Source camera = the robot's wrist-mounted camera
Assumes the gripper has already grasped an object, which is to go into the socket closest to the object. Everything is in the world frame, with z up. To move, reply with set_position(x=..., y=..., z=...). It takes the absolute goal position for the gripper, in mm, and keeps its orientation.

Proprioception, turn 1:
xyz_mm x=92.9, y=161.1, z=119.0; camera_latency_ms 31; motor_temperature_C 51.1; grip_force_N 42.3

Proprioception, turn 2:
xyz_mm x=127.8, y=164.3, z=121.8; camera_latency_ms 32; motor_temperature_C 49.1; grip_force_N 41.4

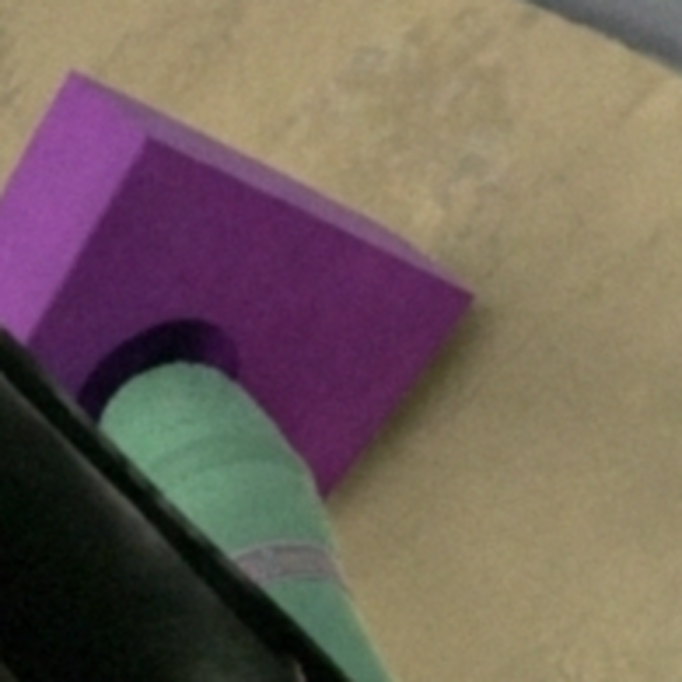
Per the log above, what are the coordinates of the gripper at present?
x=127.8, y=164.3, z=121.8
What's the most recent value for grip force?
41.4 N
